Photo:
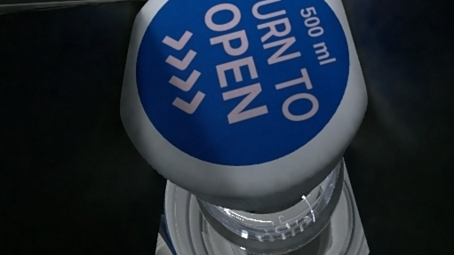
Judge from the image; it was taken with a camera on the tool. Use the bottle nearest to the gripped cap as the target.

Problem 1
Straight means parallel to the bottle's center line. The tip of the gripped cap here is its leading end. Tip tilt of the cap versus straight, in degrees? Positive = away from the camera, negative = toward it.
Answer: +3°
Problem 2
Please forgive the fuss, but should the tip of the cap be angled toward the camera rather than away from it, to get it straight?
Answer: Yes
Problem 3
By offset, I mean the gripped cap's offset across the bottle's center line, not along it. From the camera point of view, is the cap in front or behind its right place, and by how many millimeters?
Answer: Behind, 4.5 mm
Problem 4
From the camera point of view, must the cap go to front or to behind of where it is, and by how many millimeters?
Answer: To front, 4.5 mm
